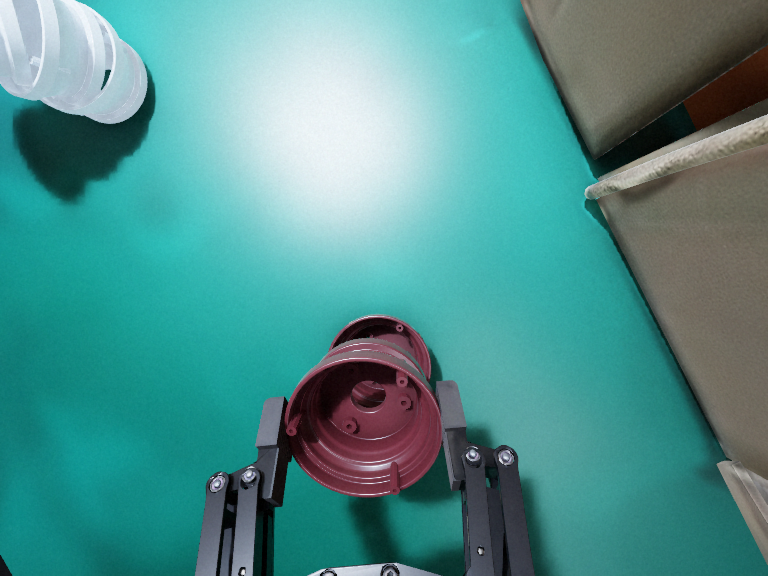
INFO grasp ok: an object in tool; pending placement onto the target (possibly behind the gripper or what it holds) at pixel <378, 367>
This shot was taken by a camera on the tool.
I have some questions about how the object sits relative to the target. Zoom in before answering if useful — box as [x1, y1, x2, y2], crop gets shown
[270, 270, 510, 510]
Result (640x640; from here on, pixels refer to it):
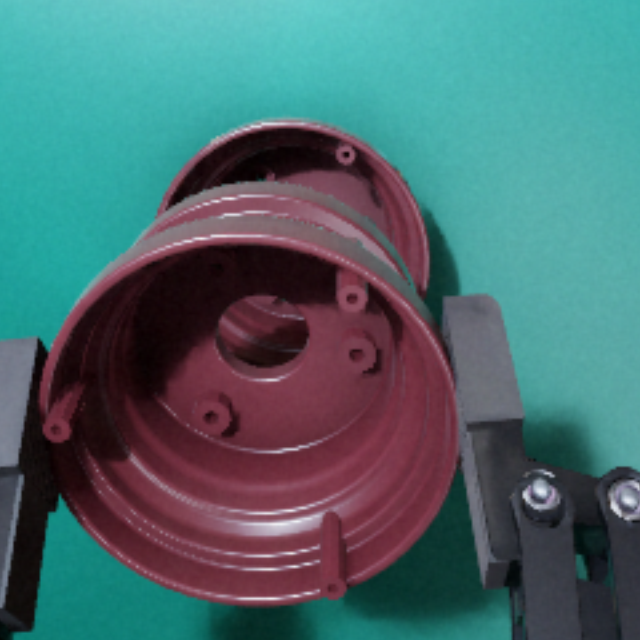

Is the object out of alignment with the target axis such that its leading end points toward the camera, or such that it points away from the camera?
toward

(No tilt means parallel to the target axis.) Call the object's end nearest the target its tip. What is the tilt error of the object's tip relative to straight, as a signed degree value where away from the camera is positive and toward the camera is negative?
-8°

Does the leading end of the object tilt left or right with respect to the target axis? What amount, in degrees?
left, 4°

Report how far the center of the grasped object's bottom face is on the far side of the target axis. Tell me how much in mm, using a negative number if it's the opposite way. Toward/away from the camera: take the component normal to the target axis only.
0
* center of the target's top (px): (288, 260)
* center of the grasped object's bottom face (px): (264, 326)
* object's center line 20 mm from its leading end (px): (253, 398)
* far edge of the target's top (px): (248, 391)
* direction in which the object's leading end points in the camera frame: [0.04, -0.23, 0.97]
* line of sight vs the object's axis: 31°
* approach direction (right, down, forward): [0.07, -0.07, 0.99]
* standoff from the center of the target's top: 37 mm
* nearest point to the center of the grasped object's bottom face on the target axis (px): (268, 327)
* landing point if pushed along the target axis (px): (285, 259)
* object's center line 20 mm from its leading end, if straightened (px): (248, 378)
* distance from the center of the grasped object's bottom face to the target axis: 1 mm
